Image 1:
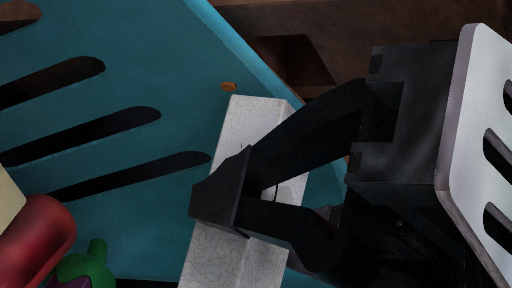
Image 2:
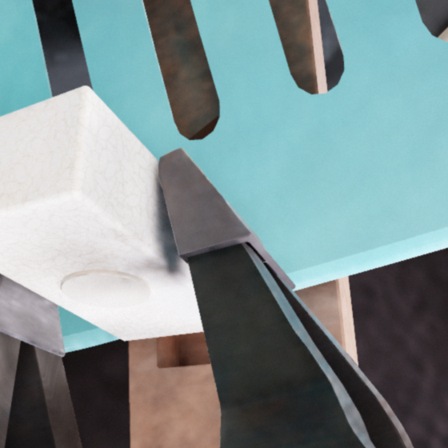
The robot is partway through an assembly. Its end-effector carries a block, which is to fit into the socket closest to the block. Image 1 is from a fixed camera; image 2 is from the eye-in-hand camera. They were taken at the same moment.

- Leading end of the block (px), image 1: x=276, y=114
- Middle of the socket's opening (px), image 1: x=294, y=61
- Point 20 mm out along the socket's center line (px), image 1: x=283, y=111
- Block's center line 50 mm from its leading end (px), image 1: x=239, y=253
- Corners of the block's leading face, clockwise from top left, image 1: x=230, y=93, x=286, y=98, x=319, y=135, x=266, y=129
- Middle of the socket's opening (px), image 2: x=211, y=326
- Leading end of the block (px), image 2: x=181, y=296
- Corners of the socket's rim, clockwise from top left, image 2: x=155, y=297, x=269, y=281, x=275, y=358, x=157, y=368
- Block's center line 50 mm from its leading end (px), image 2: x=65, y=209
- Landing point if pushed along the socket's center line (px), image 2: x=205, y=314
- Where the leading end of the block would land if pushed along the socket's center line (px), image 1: x=286, y=64
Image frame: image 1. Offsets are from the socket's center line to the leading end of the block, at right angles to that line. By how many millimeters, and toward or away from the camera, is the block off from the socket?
3.0 mm away from the camera.
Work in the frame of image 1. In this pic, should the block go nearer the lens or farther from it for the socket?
Nearer
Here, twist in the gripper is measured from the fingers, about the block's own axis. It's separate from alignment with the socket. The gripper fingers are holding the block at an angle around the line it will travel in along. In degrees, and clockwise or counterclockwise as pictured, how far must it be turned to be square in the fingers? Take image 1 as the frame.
11.7 degrees, counterclockwise
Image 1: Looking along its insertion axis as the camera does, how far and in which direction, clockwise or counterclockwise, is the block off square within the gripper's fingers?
It's 11.7° clockwise off square in the fingers.
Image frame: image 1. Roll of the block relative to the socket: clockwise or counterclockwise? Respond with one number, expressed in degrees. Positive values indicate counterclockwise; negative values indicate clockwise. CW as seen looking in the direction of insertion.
-1.5
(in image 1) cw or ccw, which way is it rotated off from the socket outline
cw
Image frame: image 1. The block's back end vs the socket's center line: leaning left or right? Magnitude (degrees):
Left, 2.8 degrees
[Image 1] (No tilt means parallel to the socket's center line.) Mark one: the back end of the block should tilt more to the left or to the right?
right
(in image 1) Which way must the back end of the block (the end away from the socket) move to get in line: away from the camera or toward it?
Toward it
